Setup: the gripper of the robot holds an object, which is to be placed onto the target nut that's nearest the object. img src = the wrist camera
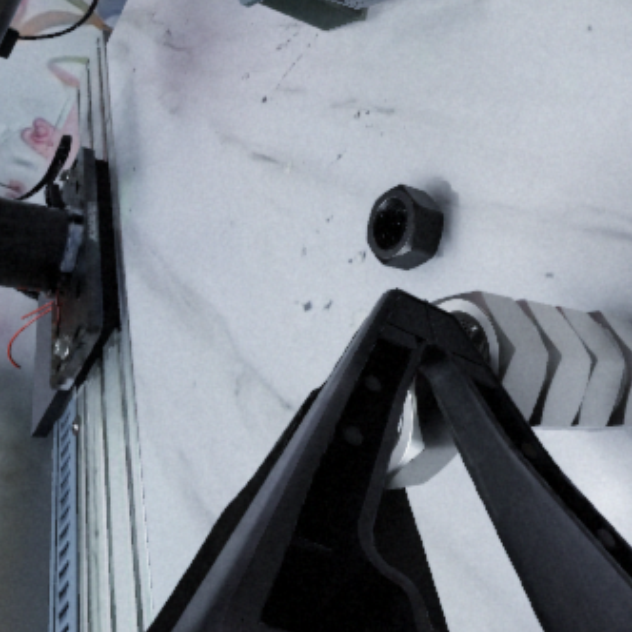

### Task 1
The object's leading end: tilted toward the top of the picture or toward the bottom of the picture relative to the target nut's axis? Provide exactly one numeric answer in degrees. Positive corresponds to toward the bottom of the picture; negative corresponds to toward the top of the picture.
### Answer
-5
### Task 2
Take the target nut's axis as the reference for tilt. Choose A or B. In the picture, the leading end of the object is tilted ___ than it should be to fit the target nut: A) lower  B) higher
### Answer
B
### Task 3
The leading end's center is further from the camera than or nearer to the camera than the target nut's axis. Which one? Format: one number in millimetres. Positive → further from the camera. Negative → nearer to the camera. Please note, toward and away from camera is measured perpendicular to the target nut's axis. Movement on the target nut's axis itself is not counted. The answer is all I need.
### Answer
6
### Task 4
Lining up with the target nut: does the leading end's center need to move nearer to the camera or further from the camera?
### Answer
Nearer
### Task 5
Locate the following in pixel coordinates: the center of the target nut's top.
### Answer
(452, 356)
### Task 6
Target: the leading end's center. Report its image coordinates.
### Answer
(420, 404)
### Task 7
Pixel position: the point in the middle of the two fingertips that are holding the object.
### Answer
(380, 365)
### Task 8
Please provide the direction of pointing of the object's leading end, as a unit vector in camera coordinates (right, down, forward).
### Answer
[0.80, 0.18, 0.57]
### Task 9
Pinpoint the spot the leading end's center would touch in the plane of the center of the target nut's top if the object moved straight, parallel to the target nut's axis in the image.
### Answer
(427, 405)
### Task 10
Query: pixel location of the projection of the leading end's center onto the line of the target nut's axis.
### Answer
(445, 355)
